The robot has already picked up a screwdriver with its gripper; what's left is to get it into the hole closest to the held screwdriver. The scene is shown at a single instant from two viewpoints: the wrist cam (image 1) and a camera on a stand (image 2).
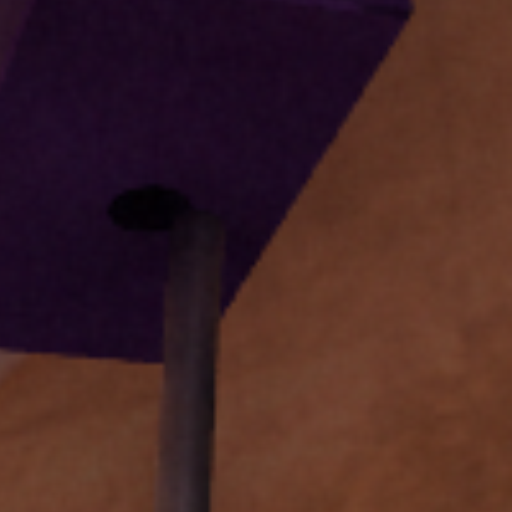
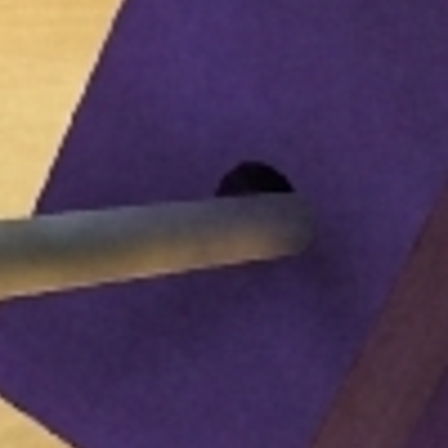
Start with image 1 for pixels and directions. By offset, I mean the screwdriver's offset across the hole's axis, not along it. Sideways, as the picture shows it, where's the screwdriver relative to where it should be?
Too far right

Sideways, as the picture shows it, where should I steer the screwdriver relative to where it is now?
Further left

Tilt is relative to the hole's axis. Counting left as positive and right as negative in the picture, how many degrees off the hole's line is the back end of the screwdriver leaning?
7.0°

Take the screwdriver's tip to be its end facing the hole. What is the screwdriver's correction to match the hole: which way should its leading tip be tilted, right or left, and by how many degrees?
Left, 7.0 degrees
